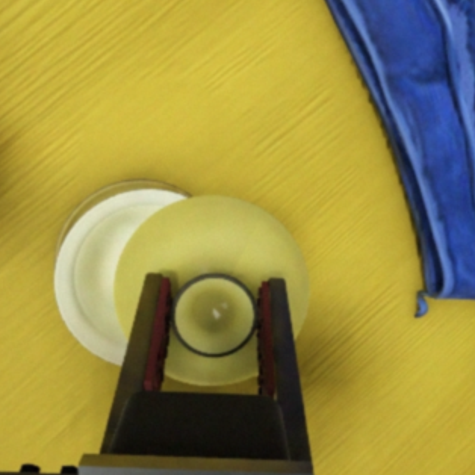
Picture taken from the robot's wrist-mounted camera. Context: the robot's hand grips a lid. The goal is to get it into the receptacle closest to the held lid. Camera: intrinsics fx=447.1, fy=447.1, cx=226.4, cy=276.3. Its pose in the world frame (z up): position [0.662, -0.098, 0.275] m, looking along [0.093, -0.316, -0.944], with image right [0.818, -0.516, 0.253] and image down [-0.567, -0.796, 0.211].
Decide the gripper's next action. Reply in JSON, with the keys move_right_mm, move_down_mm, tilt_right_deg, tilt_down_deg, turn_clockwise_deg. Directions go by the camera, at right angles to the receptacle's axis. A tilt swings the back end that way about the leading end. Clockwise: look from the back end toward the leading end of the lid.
{"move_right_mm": -18.1, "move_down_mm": 6.4, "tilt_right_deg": 12, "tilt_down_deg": 1, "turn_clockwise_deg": 0}

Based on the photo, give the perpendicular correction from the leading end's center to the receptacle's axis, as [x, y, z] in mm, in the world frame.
[-18.7, 4.3, 0.0]

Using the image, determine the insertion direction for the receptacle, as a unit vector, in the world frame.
[0.00, 0.00, -1.00]

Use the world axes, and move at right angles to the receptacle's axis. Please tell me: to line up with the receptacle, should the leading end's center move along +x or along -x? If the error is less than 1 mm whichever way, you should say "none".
-x

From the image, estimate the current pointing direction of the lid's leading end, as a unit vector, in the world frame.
[0.16, -0.13, -0.98]

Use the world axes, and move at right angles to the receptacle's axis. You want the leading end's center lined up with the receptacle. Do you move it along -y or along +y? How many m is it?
0.004 m +y

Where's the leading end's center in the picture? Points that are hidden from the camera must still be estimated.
(212, 293)

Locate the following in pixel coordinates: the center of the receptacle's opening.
(152, 282)

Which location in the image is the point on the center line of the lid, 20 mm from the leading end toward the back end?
(213, 307)

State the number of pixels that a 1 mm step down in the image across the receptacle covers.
2.0

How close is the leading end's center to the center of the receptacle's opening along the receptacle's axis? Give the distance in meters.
Can't tell exactly when looking along the axis: roughly 0.041 to 0.064 m. A side view would settle it.

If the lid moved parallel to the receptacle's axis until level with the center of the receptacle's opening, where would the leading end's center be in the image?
(189, 267)

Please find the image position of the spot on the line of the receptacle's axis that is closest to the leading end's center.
(165, 313)
